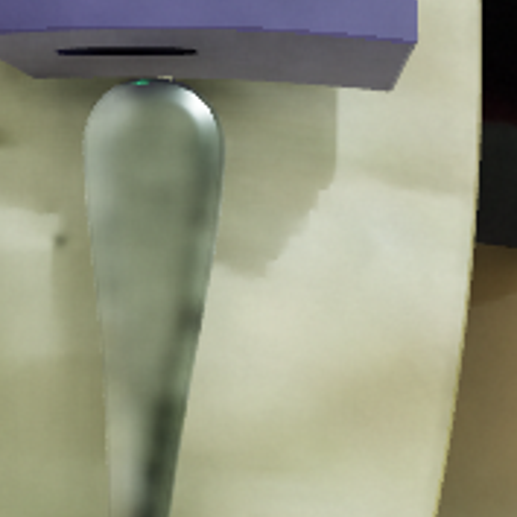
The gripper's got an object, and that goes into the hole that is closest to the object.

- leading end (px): [154, 78]
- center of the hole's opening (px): [125, 51]
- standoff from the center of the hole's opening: 6 mm
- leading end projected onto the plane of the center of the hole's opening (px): [154, 47]
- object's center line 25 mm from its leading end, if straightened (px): [152, 216]
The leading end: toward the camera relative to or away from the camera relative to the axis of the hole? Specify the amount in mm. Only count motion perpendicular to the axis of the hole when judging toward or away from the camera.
Unclear from this view: probably between 7 mm toward and 4 mm away. A closer look or another angle would help.
